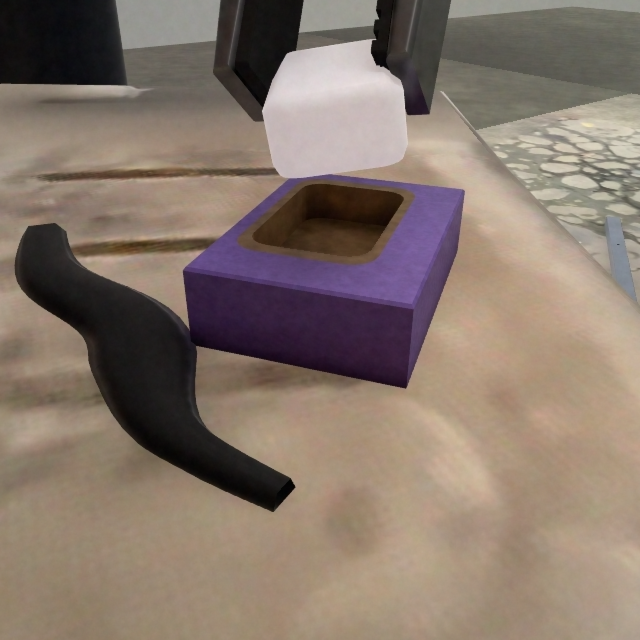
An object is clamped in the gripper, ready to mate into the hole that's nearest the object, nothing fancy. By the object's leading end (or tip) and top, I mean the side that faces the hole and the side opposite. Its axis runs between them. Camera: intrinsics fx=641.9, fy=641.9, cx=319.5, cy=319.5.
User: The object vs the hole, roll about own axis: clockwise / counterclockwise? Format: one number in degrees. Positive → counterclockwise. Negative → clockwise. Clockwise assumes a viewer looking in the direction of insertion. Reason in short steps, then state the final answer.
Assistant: Across its leading end, its midline runs from [284, 150] to [399, 133]
Matched to the hole, that would run from [287, 143] to [398, 140]
So it's rolled about 17° counterclockwise
Answer: 17
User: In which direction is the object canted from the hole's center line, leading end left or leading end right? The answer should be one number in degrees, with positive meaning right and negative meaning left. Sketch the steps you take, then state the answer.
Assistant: Leading end at [341, 142]
10 mm back along its center line: [334, 94]
If it were straight, that would be at [342, 93]
The difference has a component of 7.6 px left
At about 4.9 px/mm, that's 7.6 / 4.9 = 1.6 mm
Its top leans asin(1.6 / 10) = 9° that way, so its leading end points right
Answer: 9
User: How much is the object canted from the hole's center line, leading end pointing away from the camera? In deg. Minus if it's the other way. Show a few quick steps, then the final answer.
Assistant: If it were straight, the object would be seen about 74° from end-on
It's seen about 71° from end-on
Its top leans 74 - 71 = 3° toward the camera, so its leading end points away from the camera
Answer: 3
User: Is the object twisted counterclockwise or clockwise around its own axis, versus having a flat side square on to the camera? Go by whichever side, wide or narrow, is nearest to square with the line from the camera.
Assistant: Clockwise
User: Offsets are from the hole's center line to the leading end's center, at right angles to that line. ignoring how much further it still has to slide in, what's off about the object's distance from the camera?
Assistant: it's too close
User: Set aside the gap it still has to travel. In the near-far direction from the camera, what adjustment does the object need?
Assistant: Move it farther from the camera.
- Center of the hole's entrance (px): [333, 215]
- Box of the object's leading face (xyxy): [276, 106, 407, 185]
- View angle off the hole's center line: 68°
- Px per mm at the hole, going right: 4.3
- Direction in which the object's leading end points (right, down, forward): [0.15, 0.82, 0.56]
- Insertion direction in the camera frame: [0.00, 0.86, 0.52]
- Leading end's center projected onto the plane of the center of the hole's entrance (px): [339, 223]
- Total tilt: 10°
